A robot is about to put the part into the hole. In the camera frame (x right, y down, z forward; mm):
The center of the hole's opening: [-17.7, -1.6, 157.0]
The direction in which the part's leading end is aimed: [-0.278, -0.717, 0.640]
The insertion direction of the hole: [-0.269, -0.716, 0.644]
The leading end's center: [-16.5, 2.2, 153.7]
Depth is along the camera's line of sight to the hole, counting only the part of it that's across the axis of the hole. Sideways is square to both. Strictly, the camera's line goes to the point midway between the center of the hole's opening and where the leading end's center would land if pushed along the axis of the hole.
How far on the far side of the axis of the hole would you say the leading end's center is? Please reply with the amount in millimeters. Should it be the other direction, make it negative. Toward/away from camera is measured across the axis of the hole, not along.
0
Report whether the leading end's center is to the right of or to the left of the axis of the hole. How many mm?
0 mm
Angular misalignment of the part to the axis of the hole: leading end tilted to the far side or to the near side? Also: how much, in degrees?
0°
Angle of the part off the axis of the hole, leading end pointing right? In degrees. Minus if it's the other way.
0
